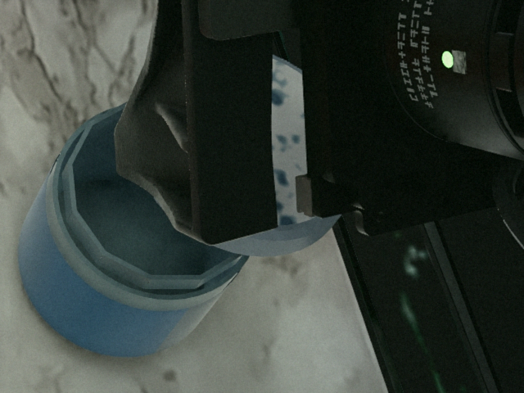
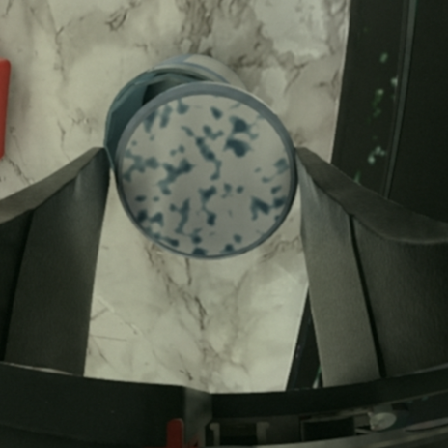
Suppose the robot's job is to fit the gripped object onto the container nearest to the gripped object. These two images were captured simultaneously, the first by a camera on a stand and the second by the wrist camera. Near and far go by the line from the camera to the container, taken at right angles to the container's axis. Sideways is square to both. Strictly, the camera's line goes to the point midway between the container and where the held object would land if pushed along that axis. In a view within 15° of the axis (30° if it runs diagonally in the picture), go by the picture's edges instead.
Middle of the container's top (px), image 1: [165, 188]
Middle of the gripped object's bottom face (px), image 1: [241, 157]
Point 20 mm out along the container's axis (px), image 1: [185, 158]
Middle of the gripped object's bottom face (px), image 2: [206, 170]
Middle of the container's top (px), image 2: [169, 147]
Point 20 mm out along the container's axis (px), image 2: [157, 165]
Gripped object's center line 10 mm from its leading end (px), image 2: [205, 178]
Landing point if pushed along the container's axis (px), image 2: [212, 154]
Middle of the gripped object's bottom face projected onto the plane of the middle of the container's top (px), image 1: [223, 182]
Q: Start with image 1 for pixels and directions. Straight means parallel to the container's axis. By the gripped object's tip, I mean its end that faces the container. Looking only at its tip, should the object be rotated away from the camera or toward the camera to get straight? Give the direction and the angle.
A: Away from the camera, 8°
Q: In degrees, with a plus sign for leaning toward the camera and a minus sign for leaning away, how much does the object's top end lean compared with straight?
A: -8°
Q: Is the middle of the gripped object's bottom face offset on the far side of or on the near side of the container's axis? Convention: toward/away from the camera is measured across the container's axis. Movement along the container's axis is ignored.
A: Far side
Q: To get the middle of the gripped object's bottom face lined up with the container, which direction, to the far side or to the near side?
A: Near side
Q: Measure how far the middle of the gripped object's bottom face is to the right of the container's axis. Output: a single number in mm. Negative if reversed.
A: 12.9
